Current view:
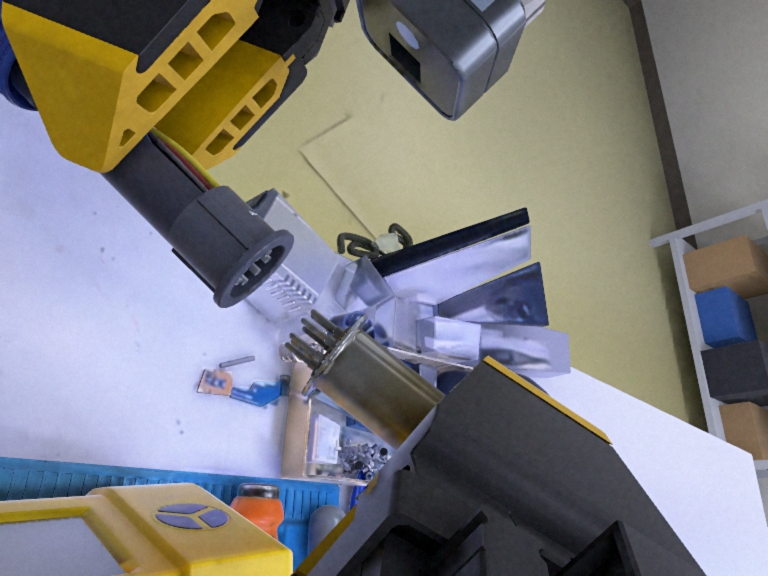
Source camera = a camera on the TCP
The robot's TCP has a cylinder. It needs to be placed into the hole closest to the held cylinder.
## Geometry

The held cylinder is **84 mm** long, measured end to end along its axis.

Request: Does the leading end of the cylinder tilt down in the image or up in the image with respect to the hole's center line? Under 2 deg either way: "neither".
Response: Down

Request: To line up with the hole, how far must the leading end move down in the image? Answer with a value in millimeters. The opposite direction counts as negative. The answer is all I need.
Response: -2.9

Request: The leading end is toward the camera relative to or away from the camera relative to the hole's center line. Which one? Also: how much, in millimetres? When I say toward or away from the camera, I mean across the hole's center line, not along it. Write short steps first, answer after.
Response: Leading end at (299, 326), hole at (258, 272)
Gap along the axis ≈ 20.4 mm
Pushed straight in, it lands at (249, 278)
Its miss has a component of 1.5 px toward the camera
Scale that way ≈ 0.85 px/mm
Offset = 1.5 / 0.85 = 1.8 mm
=> 1.8 mm toward
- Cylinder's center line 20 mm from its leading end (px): (353, 369)
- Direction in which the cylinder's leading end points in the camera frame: [-0.79, -0.61, 0.07]
